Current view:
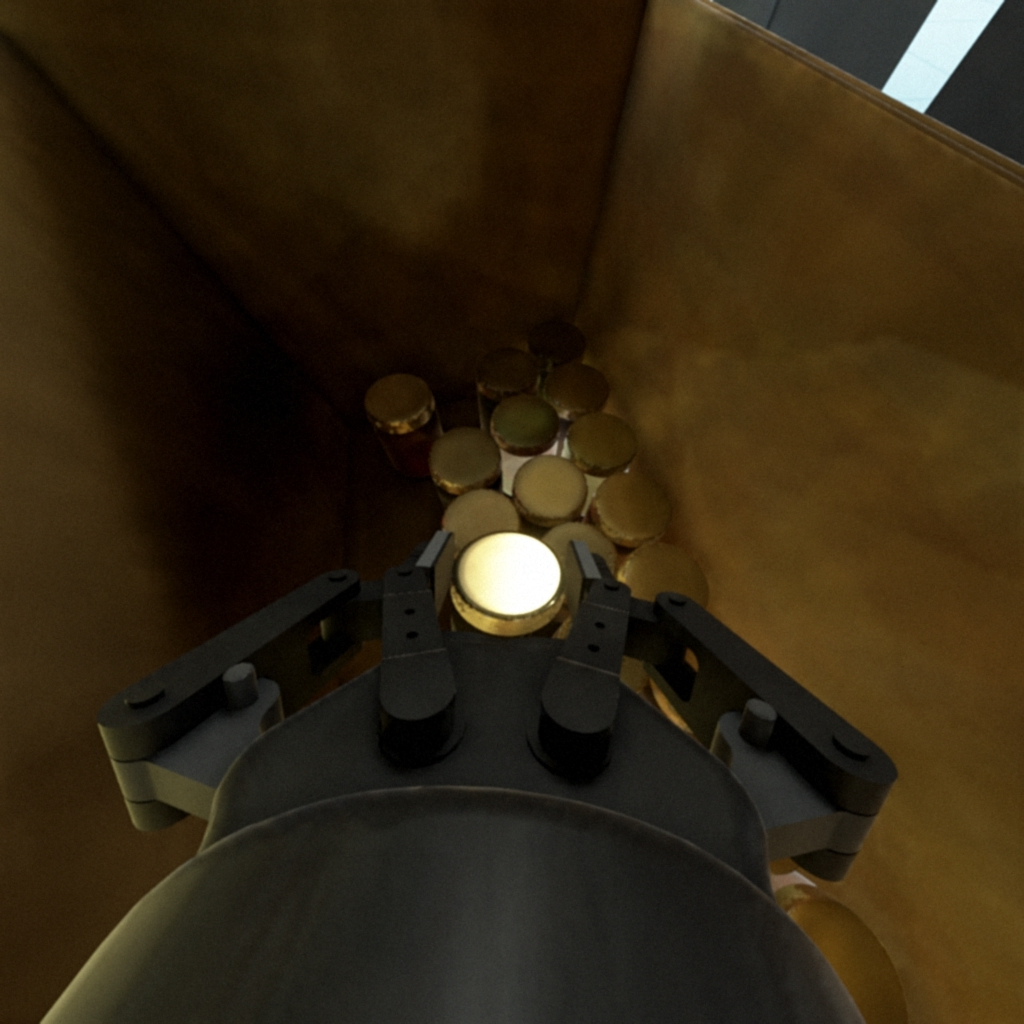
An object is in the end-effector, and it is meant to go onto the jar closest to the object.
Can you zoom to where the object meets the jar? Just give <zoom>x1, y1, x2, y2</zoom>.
<zoom>410, 490, 610, 690</zoom>
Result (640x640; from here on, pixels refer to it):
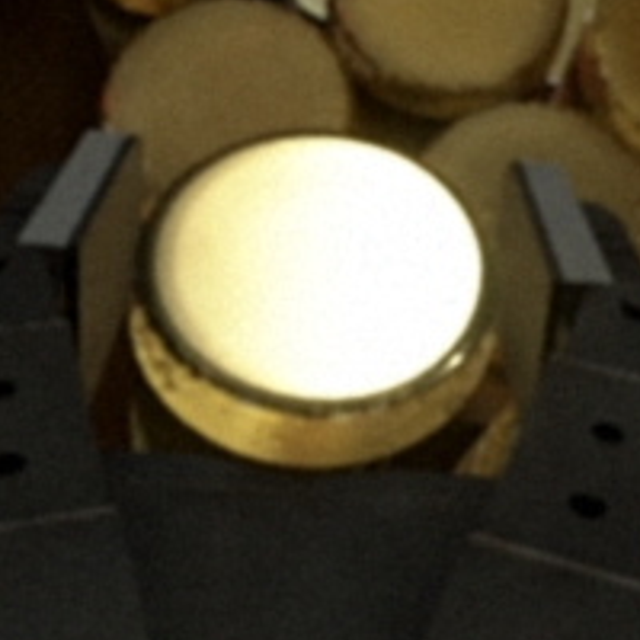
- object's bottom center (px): [313, 301]
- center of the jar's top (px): [259, 383]
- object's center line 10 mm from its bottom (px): [316, 257]
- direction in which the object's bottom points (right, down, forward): [-0.05, 0.73, 0.68]
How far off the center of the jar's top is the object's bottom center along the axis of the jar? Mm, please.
Unclear when looking along the axis: about 40 to 62 mm. A look from the side would settle it.
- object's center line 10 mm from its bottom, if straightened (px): [312, 282]
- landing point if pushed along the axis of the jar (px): [314, 365]
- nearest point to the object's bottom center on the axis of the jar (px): [244, 322]
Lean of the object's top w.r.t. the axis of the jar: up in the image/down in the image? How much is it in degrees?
up, 21°
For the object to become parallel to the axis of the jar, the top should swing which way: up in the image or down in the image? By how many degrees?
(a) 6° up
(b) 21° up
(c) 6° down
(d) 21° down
d
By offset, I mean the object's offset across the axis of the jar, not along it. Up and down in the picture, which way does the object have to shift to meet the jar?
Down
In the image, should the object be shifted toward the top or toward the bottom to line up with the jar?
Toward the bottom
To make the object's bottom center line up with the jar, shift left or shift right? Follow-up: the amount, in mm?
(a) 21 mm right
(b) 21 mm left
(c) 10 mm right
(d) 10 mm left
d
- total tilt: 21°
